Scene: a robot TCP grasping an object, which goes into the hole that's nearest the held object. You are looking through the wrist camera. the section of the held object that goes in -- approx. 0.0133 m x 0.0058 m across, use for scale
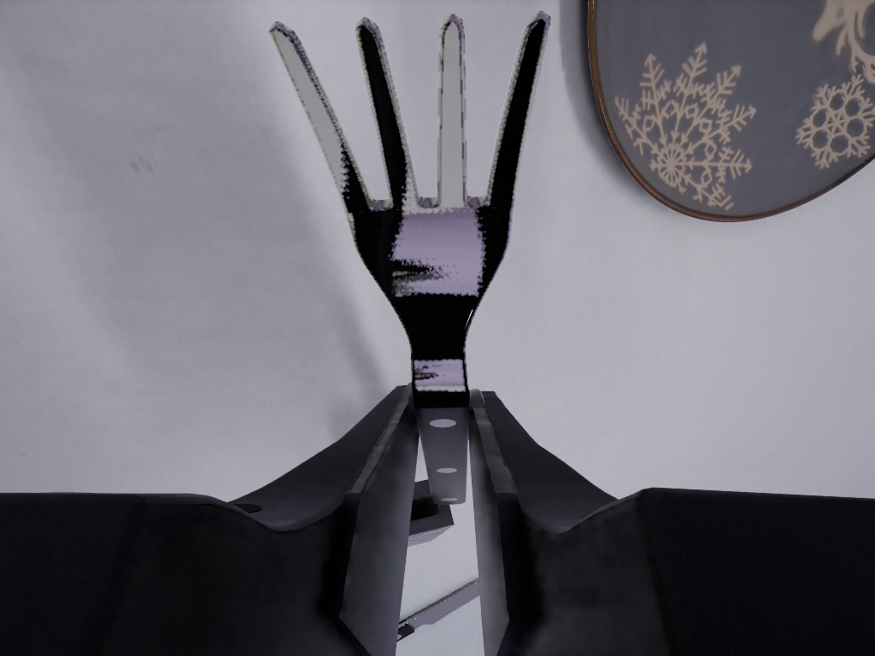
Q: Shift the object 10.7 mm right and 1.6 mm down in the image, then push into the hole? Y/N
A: No. That move goes the wrong way. Swing the object's rear end 12° right, pivoting on its leading end. Turn it 14° counterclockwise, as seen from its rear end. Move the object 10.7 mm left and 1.6 mm down in the image. Then push it straight in.
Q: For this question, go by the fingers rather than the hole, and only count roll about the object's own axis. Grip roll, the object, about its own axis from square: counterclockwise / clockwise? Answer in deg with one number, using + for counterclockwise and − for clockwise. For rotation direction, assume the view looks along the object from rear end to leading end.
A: 2
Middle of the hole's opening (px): (417, 507)
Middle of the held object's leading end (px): (449, 498)
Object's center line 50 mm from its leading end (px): (447, 467)
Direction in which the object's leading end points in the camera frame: [0.03, 0.46, 0.89]
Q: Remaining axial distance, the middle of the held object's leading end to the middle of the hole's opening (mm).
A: Unclear from nearly end-on: probably 0 to 24 mm. A look from the side would settle it.
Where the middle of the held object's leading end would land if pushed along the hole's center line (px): (443, 504)
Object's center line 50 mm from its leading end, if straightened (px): (480, 469)
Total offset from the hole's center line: 10.8 mm
